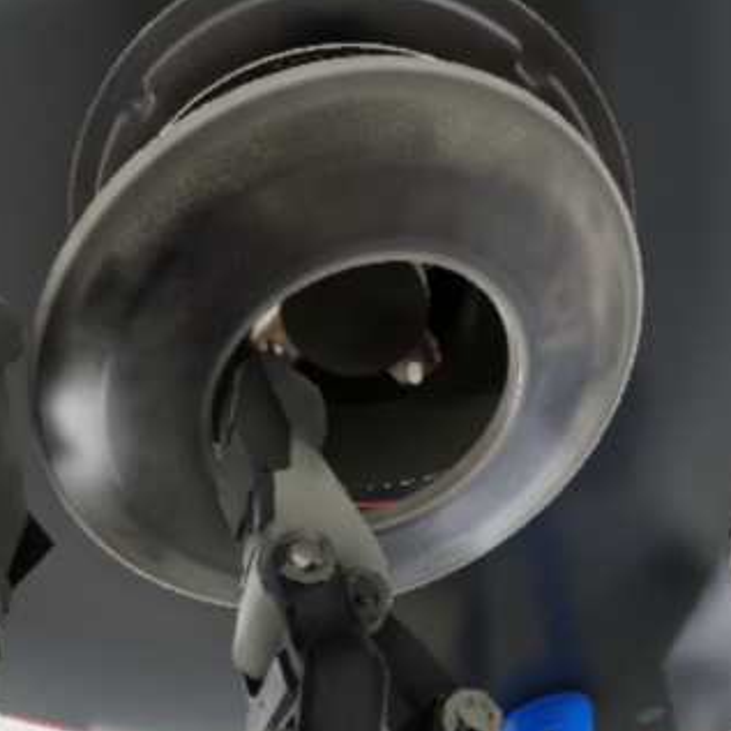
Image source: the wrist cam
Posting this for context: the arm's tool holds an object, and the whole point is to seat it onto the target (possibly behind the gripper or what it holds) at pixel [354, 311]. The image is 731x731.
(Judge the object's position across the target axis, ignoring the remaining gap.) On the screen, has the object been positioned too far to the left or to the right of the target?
It has been positioned too far to the right.

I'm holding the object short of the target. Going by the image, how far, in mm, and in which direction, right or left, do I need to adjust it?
2.7 mm, left

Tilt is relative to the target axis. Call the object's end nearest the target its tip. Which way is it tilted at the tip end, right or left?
left

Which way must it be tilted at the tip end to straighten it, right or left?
right

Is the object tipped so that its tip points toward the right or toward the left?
Its tip points toward the left.

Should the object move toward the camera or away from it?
away
